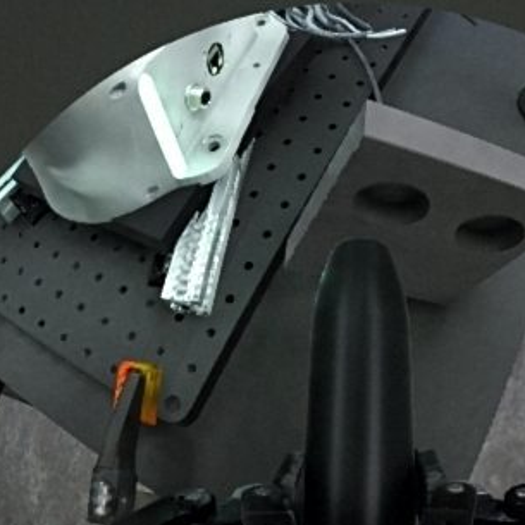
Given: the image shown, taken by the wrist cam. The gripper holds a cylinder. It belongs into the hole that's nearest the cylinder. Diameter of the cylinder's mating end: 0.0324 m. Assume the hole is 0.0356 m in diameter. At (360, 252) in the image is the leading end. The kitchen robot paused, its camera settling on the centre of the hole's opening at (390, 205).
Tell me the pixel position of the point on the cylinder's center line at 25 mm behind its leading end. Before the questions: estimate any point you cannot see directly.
(360, 304)

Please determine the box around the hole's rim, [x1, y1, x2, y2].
[351, 181, 430, 226]

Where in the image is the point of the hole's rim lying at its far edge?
(388, 226)

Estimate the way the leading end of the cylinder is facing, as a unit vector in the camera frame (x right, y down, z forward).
[0.01, -0.87, 0.49]

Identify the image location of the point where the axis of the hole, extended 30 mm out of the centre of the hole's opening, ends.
(388, 264)

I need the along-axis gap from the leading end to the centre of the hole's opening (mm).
25.3

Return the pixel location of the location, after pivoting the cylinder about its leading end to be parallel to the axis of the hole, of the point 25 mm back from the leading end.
(356, 306)

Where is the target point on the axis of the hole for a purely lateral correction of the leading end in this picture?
(388, 254)

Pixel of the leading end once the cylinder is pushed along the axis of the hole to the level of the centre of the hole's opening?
(364, 203)

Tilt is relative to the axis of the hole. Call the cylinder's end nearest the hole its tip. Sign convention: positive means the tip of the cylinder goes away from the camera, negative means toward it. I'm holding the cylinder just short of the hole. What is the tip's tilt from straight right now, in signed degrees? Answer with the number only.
4

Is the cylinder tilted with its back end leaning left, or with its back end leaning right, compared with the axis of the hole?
right

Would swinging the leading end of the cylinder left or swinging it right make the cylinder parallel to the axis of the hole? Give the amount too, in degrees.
3° right
